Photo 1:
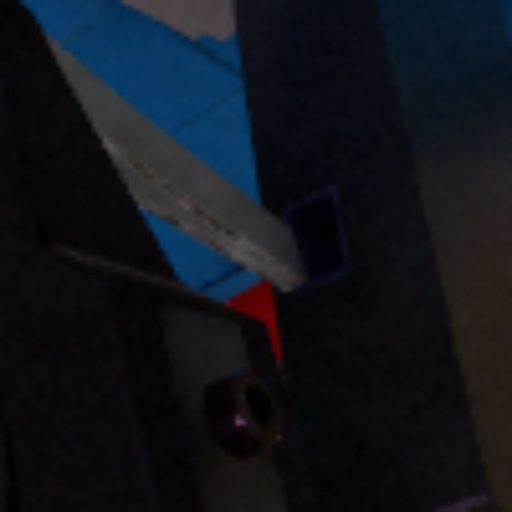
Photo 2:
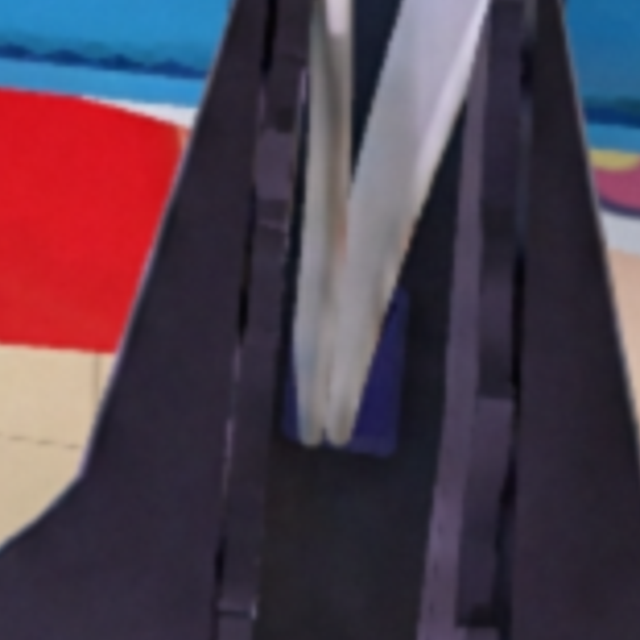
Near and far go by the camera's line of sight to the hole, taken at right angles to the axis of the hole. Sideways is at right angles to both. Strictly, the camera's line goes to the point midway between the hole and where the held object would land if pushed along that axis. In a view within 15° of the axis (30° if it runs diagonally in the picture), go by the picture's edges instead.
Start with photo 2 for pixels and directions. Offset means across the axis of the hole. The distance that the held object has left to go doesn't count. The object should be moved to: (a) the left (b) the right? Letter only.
b
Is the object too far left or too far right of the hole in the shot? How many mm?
Left, 1 mm
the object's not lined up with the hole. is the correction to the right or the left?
to the right
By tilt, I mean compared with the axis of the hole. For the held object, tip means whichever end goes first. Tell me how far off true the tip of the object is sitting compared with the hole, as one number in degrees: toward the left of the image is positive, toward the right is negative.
-6°
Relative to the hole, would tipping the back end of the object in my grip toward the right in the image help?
Yes
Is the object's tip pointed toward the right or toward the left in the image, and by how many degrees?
Toward the right, 6°
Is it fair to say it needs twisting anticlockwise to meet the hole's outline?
No
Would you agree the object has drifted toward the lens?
Yes
